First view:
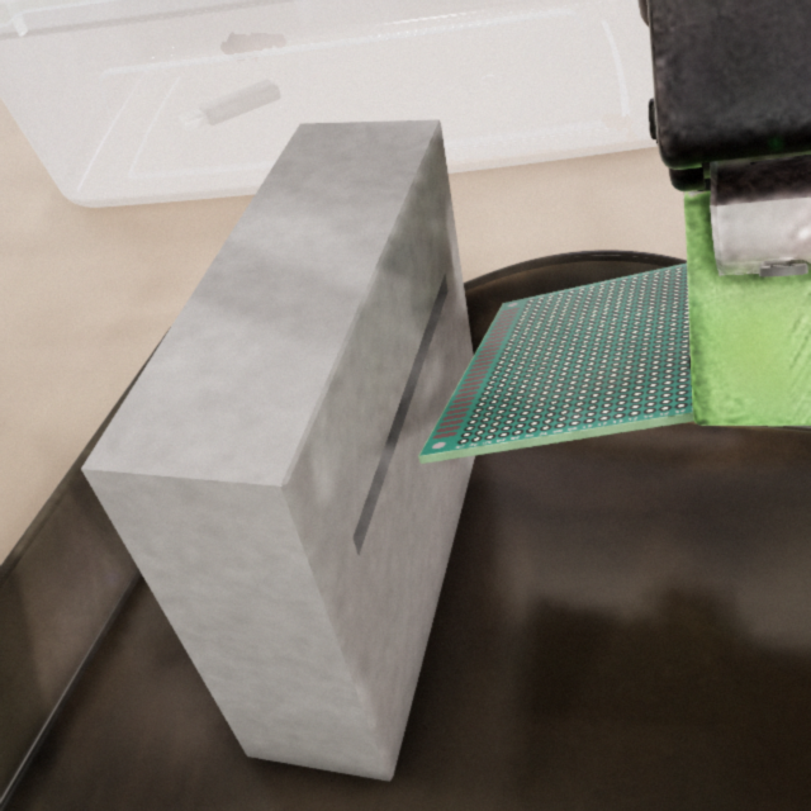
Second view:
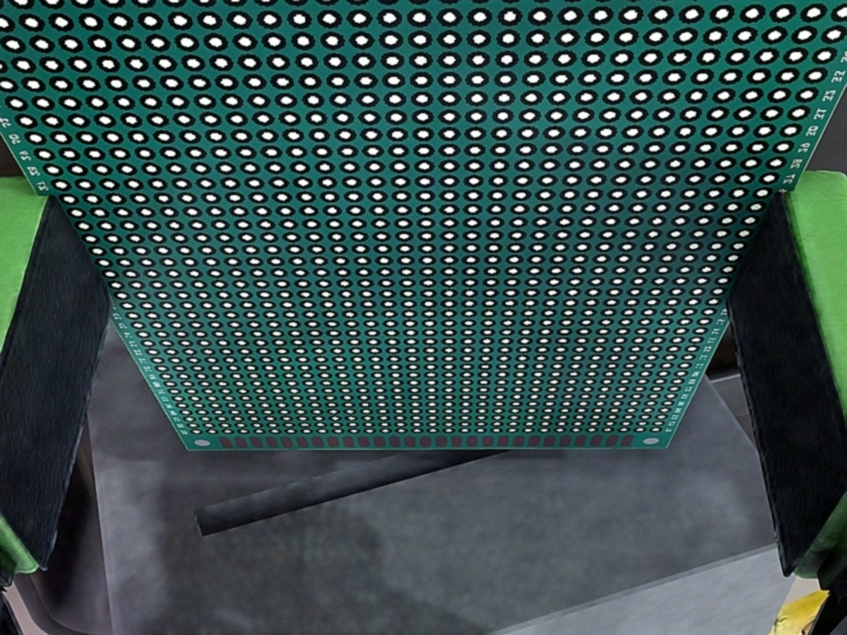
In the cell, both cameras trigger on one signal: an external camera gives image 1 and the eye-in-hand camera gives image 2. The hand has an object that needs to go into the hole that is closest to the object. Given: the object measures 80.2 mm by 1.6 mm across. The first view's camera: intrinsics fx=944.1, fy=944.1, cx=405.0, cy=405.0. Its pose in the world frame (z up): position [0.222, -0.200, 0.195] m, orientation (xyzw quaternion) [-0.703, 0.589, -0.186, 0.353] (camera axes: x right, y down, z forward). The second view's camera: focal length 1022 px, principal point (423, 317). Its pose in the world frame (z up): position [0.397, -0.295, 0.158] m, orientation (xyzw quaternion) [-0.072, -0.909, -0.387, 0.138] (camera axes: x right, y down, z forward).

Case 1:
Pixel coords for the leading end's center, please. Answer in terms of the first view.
(468, 370)

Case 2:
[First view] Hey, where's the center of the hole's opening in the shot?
(407, 396)

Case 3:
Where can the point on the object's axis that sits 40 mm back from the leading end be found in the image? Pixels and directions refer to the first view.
(655, 333)

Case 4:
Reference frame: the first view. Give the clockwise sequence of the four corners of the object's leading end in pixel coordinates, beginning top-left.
(502, 303), (504, 309), (420, 464), (417, 456)

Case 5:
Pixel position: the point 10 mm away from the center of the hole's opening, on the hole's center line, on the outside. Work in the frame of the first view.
(450, 398)

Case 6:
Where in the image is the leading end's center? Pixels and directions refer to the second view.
(426, 445)

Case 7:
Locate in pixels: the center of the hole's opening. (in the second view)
(426, 460)

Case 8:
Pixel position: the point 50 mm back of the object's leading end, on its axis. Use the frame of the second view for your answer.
(418, 293)

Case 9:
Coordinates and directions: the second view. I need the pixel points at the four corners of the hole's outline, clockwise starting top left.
(193, 510), (630, 390), (644, 413), (198, 537)

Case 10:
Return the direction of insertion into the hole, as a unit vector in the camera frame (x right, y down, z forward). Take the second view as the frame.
[0.02, 0.69, 0.72]

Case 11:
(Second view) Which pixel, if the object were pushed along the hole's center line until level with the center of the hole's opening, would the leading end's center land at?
(427, 493)

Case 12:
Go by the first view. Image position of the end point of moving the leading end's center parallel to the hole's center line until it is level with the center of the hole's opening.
(404, 367)

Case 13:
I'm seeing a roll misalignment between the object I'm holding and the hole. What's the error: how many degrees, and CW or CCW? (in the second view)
18° CW

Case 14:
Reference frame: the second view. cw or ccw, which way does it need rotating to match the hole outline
ccw

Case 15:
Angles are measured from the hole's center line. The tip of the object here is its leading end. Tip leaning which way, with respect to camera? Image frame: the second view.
Away from the camera.

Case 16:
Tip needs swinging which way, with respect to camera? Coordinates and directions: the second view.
Toward the camera.

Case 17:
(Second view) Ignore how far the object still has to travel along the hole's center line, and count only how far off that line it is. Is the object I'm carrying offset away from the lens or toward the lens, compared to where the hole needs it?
It's offset toward the lens.

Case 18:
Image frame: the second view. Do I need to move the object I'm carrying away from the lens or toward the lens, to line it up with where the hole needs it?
I need to move it away from the lens.

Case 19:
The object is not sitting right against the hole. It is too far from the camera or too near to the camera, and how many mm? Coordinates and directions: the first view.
Too near to the camera, by 3.4 mm.

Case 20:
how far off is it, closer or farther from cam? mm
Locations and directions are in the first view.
closer, 3.4 mm
